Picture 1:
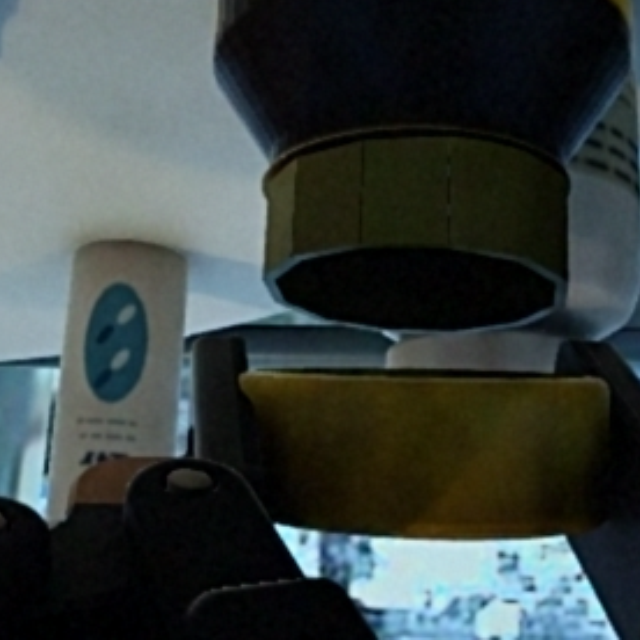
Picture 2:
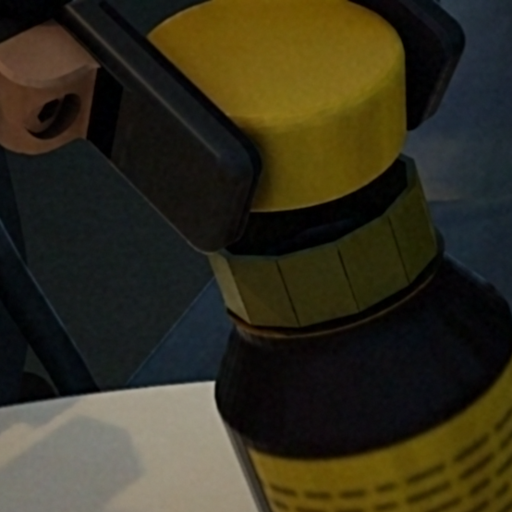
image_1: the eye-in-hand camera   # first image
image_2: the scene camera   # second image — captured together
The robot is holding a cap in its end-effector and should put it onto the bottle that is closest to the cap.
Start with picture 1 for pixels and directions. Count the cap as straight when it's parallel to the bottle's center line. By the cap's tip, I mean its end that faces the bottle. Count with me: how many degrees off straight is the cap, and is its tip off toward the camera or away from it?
16 degrees, toward the camera.
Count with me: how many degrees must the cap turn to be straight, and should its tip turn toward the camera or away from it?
16 degrees, away from the camera.
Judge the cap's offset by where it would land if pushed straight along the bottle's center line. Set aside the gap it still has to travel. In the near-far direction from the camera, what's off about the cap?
It's too near the camera.
